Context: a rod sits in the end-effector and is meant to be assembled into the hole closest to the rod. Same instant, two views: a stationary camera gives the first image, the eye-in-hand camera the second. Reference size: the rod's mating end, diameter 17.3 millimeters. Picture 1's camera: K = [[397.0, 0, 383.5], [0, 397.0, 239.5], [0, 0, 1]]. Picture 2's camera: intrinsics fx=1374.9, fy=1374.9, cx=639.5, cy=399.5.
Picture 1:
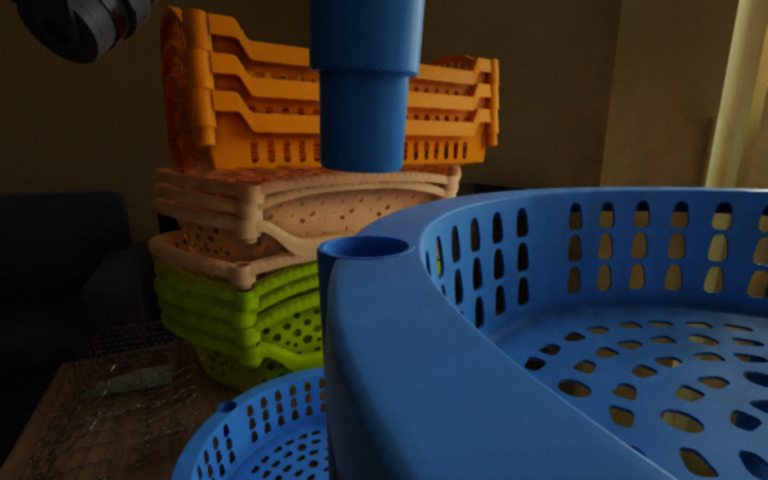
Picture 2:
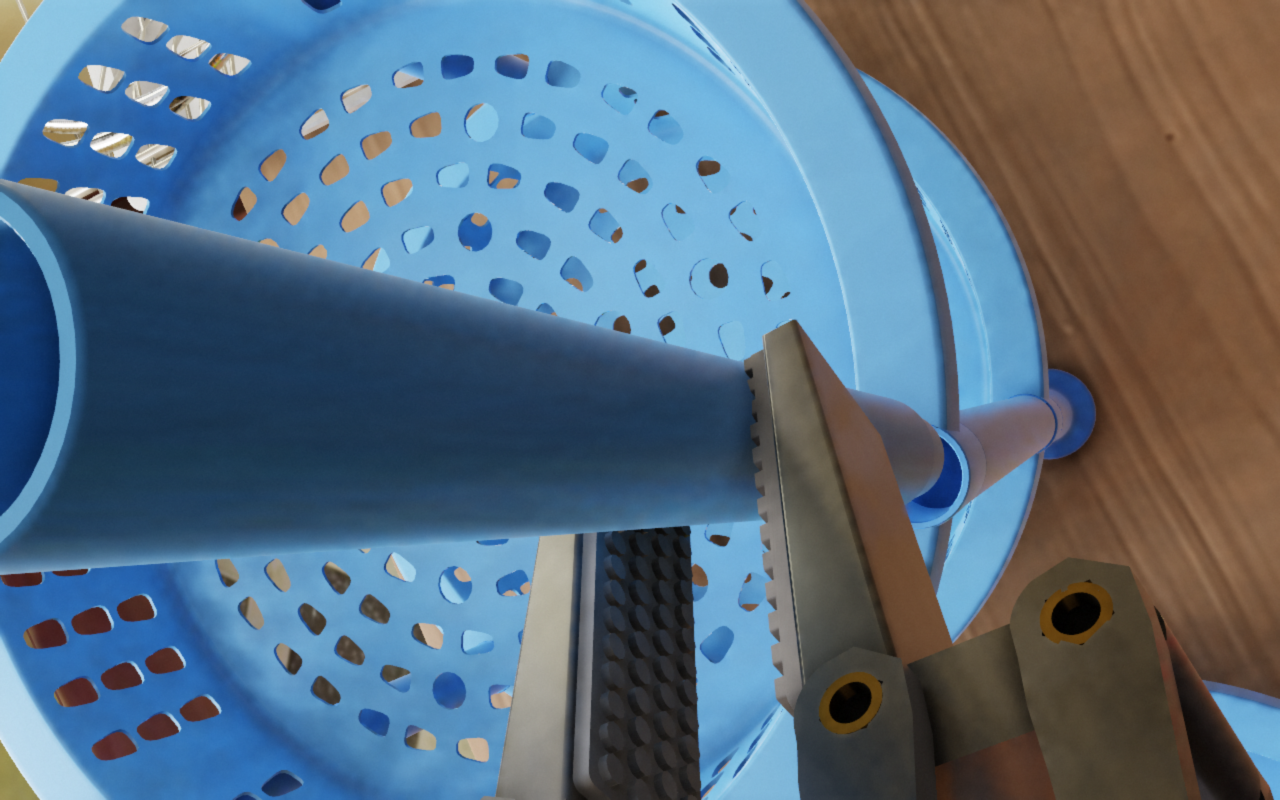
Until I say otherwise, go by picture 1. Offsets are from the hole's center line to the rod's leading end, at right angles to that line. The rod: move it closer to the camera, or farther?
Farther
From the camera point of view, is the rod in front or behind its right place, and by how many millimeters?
In front, 5.2 mm
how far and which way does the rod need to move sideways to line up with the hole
0.8 mm right
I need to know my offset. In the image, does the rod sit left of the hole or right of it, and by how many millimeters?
Left of it, 0.8 mm
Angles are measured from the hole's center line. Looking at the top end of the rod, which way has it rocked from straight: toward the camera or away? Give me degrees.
Toward the camera, 5°
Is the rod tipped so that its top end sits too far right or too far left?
right
